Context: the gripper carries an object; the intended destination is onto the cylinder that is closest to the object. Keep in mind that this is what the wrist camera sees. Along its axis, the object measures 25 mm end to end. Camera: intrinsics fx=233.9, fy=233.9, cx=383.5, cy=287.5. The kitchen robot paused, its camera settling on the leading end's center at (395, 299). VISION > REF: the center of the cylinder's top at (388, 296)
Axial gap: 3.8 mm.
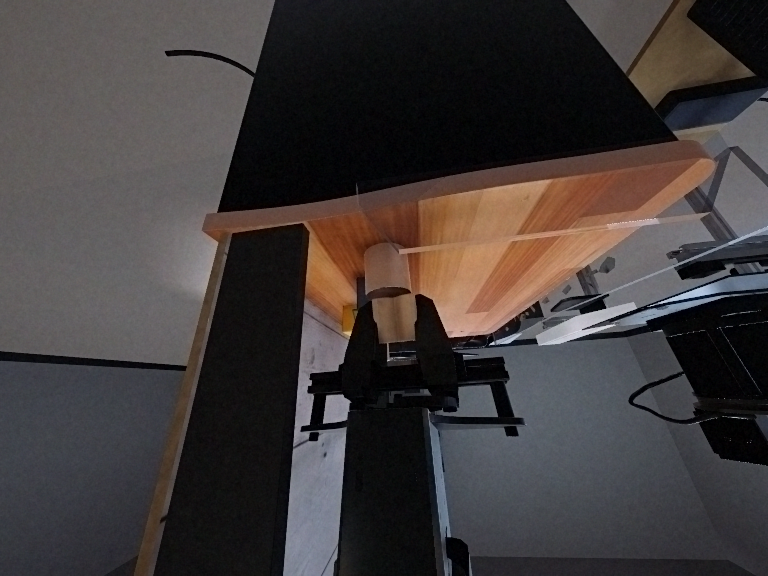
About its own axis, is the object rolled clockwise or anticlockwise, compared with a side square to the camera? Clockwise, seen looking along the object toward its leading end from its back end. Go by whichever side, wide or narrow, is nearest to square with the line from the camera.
Anticlockwise

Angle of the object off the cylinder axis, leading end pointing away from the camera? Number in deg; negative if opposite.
-9.7

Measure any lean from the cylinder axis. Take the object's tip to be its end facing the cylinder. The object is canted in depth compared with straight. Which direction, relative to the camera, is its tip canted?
Toward the camera

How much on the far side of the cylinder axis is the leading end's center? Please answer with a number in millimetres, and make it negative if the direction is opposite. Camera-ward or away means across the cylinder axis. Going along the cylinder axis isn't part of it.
-4

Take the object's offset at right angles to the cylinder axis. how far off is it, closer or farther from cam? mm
closer, 4 mm

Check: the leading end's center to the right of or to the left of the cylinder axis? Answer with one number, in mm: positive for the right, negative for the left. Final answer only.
4

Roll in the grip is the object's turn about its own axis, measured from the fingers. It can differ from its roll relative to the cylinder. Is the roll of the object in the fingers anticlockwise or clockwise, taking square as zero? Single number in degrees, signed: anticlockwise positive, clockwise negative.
-1.2
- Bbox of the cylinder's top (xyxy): [365, 287, 411, 303]
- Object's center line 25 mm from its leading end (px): (400, 341)
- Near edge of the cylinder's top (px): (387, 287)
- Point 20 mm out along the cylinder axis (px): (391, 327)
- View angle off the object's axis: 79.9 degrees
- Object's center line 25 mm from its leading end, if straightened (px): (398, 340)
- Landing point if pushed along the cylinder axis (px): (395, 293)
